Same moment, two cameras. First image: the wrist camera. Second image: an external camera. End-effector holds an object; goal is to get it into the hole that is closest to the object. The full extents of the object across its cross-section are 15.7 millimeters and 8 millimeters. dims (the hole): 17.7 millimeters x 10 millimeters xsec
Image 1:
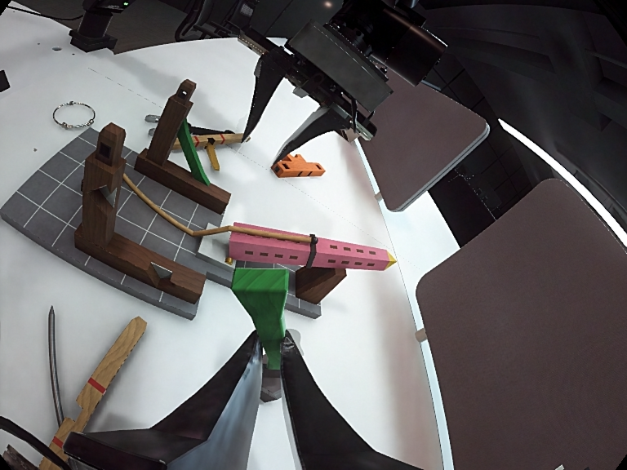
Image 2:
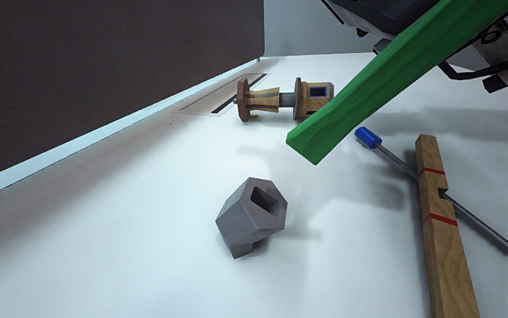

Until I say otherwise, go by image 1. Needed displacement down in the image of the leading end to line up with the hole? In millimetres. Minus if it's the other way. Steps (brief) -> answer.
Leading end at (281, 363), hole at (273, 370)
Gap along the axis ≈ 33.0 mm
Pushed straight in, it lands at (284, 376)
Its miss has a component of 5.0 px down in the image
Scale that way ≈ 1.41 px/mm
Offset = 5.0 / 1.41 = 3.5 mm
Answer: -3.5
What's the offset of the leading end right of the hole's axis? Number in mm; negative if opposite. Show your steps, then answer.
Leading end at (281, 363), hole at (273, 370)
Gap along the axis ≈ 33.0 mm
Pushed straight in, it lands at (284, 376)
Its miss has a component of 11.5 px right
Scale that way ≈ 1.51 px/mm
Offset = 11.5 / 1.51 = 7.6 mm
Answer: 7.6
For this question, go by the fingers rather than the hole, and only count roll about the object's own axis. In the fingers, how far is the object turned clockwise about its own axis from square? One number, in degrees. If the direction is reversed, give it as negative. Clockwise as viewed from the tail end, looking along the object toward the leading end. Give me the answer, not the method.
1
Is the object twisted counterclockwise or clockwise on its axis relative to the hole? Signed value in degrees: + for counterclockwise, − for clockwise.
-1
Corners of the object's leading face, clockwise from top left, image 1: (267, 356), (295, 356), (295, 370), (266, 369)
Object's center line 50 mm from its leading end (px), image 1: (271, 329)
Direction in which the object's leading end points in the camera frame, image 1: [-0.03, 0.68, 0.73]
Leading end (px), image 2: (300, 150)
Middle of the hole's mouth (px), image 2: (266, 201)
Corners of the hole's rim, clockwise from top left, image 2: (254, 185), (280, 202), (277, 218), (249, 199)
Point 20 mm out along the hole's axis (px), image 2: (291, 182)
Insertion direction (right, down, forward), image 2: [-0.52, 0.58, 0.63]
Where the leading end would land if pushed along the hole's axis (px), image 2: (256, 188)
